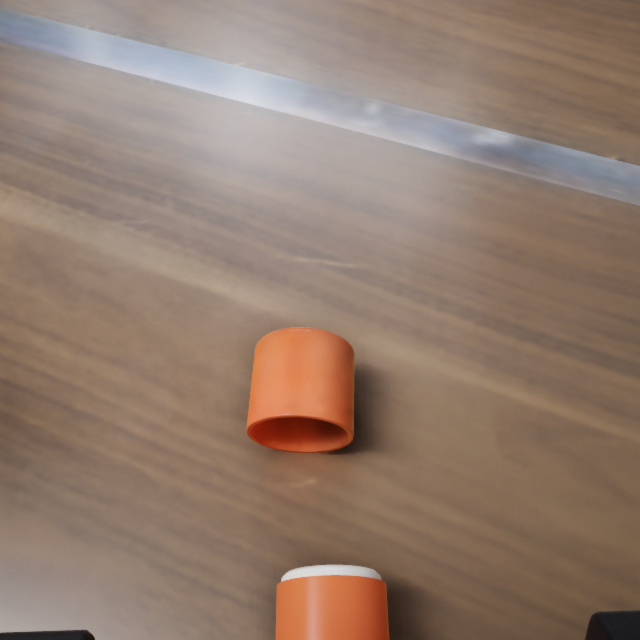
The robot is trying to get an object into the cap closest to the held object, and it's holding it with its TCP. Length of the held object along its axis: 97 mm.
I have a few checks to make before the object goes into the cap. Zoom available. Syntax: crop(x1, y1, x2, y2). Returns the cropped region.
crop(140, 270, 510, 640)
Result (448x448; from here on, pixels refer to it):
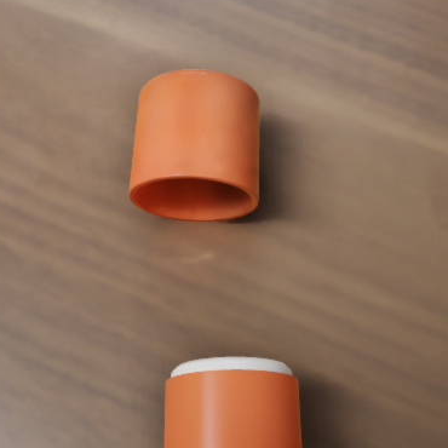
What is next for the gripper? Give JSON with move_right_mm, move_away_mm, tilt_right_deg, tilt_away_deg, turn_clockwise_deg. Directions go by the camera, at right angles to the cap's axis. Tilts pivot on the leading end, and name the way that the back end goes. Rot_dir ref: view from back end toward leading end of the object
{"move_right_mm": -9.1, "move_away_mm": 1.1, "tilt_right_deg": -3, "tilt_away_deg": 2, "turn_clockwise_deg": 0}
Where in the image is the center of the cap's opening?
(193, 200)
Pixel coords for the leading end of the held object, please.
(231, 368)
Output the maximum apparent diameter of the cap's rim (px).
118 px
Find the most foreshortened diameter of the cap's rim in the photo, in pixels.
41 px
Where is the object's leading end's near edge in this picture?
(233, 355)
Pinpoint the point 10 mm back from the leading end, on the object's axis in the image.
(232, 426)
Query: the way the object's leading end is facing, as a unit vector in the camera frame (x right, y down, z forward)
[-0.01, -0.85, 0.52]
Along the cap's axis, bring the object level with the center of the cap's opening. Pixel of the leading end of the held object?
(236, 200)
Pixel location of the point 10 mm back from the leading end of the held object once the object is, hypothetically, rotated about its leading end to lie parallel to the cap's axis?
(229, 426)
